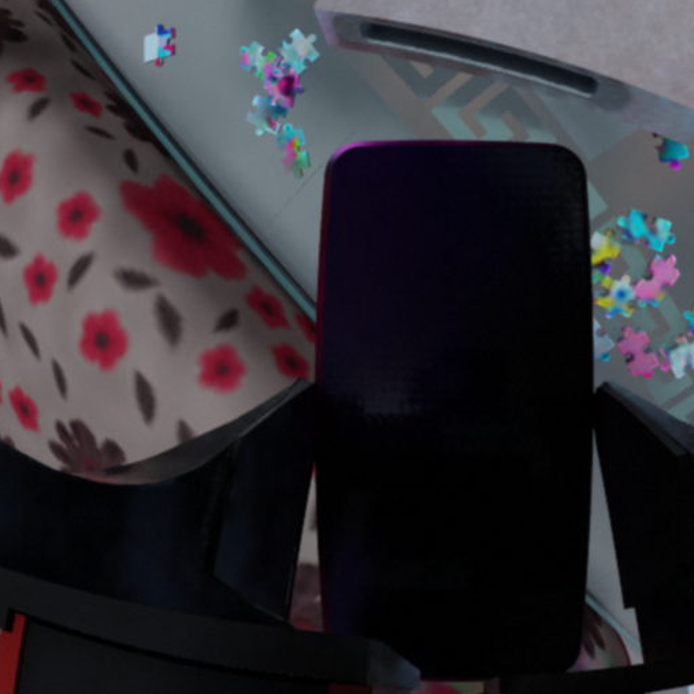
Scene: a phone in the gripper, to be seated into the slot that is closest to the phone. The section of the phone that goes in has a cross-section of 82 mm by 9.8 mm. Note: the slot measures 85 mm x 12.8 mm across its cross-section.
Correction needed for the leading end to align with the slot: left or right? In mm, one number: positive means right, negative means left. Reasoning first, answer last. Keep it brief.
Leading end at (456, 143), slot at (476, 54)
Gap along the axis ≈ 35.5 mm
Pushed straight in, it lands at (488, 57)
Its miss has a component of 12.0 px right
Scale that way ≈ 2.94 px/mm
Offset = 12.0 / 2.94 = 4.1 mm
=> -4.1
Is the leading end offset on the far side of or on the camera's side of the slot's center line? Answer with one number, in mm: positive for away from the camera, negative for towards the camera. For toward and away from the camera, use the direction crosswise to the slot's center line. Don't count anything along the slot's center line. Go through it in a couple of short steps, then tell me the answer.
Leading end at (456, 143), slot at (476, 54)
Gap along the axis ≈ 35.5 mm
Pushed straight in, it lands at (488, 57)
Its miss has a component of 1.4 px towards the camera
Scale that way ≈ 1.57 px/mm
Offset = 1.4 / 1.57 = 0.9 mm
=> -0.9
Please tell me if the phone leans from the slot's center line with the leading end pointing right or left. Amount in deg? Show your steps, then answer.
Leading end at (456, 143)
50 mm back along its center line: (455, 296)
If it were straight, that would be at (406, 290)
The difference has a component of 47.6 px right
At about 3.38 px/mm, that's 47.6 / 3.38 = 14.1 mm
Its tail end leans asin(14.1 / 50) = 16° that way, so its leading end points left
=> left, 16°
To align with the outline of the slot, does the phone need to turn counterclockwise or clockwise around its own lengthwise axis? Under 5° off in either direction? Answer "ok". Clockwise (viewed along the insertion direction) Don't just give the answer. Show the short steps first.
Across its leading end, its midline runs from (346, 144) to (566, 147)
Matched to the slot, that would run from (347, 145) to (566, 146)
So it's rolled about 1° clockwise
=> ok
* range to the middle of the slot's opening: 18.7 cm
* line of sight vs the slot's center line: 56°
